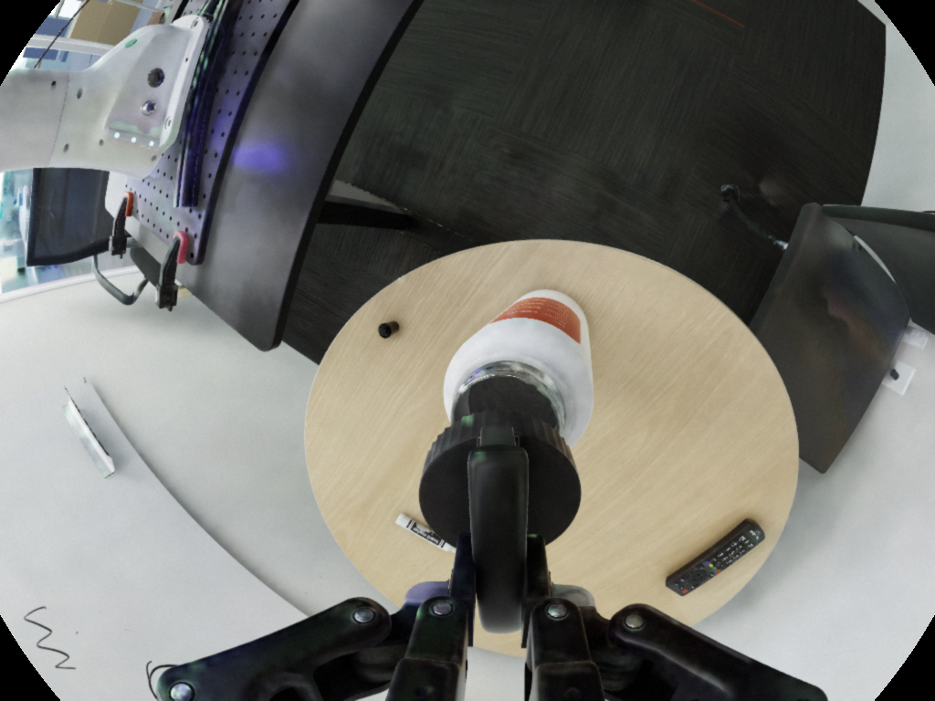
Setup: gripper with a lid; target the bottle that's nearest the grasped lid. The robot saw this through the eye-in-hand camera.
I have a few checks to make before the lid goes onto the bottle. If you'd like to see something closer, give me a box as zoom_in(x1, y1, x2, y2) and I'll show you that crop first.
zoom_in(320, 320, 660, 660)
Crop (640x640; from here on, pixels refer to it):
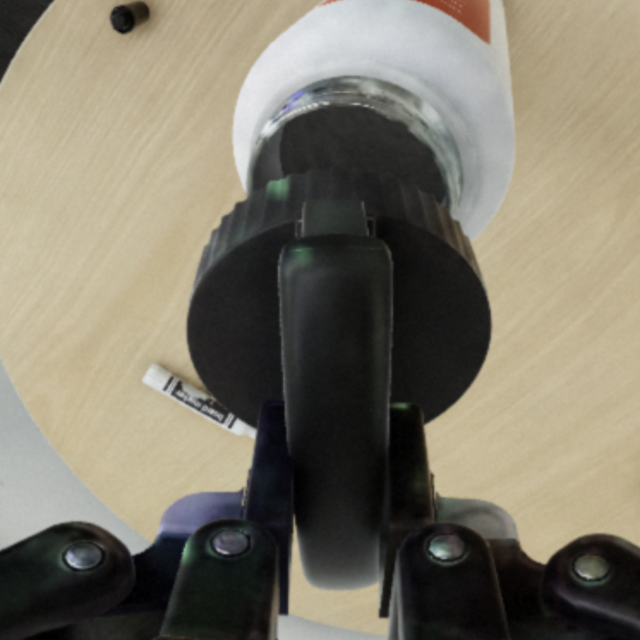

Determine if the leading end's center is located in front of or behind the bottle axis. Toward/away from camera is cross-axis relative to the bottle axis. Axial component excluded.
behind

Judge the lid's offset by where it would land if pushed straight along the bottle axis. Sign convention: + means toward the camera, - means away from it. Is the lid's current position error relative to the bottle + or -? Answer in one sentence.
The error is -.

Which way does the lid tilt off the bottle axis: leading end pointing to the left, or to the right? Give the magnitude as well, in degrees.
left, 13 degrees

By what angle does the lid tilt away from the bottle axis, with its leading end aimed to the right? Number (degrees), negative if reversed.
-13
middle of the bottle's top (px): [346, 201]
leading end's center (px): [337, 292]
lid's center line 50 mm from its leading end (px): [338, 441]
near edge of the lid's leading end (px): [388, 171]
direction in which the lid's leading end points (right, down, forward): [0.07, -0.27, 0.96]
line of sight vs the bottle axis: 29 degrees
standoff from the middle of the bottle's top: 23.9 mm
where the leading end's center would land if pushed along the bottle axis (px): [356, 244]
